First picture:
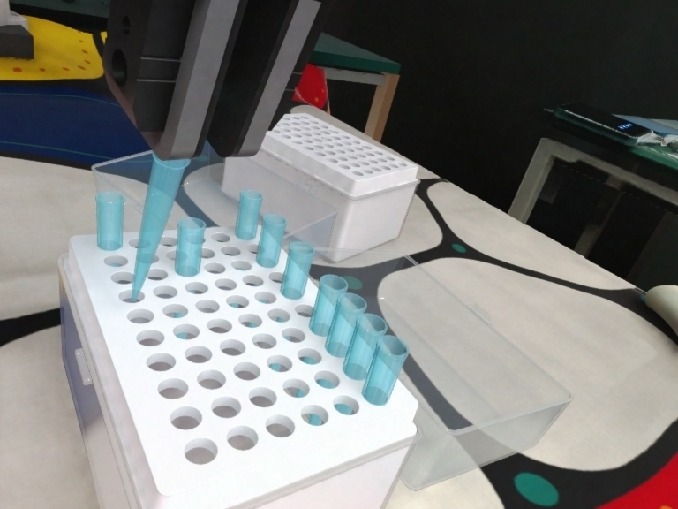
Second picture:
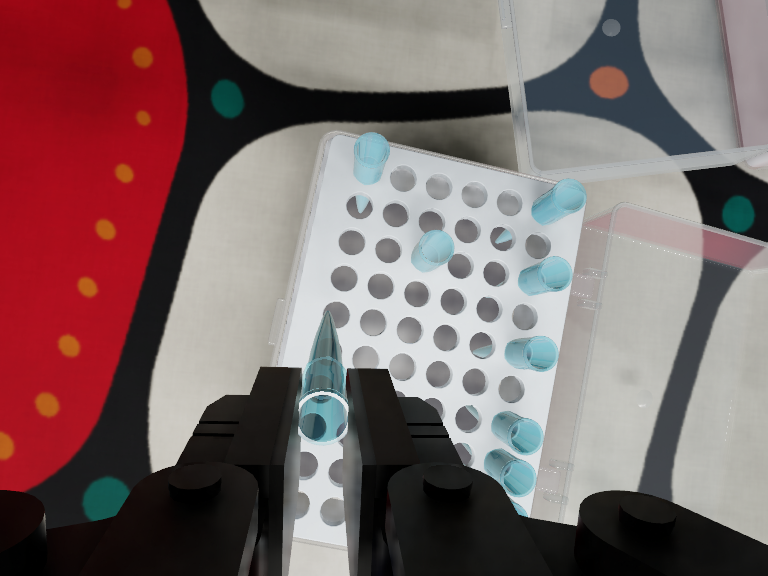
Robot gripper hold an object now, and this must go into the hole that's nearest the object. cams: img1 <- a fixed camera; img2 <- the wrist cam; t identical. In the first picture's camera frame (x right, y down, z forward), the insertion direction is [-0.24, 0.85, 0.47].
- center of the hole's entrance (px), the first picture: [140, 315]
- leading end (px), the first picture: [133, 299]
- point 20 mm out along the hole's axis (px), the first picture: [144, 259]
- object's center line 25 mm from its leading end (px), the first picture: [149, 239]
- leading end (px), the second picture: [327, 313]
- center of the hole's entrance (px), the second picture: [336, 314]
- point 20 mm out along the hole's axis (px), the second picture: [338, 311]
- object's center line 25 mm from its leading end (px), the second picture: [326, 338]
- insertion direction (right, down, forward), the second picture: [-0.09, 0.08, 0.99]
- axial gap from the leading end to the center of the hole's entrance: 6.8 mm
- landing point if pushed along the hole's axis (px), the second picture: [327, 314]
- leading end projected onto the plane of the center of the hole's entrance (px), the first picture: [132, 317]
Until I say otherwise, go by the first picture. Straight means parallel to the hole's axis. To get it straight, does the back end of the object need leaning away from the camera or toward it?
Away from the camera
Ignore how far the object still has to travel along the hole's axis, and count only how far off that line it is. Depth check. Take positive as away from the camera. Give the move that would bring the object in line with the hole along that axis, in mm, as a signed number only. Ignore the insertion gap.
+1.1
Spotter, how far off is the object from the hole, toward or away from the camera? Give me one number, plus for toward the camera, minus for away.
+1.1 mm
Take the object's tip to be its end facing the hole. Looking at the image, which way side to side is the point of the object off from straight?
Left
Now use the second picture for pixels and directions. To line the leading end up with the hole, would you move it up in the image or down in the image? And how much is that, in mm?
0.1 mm down
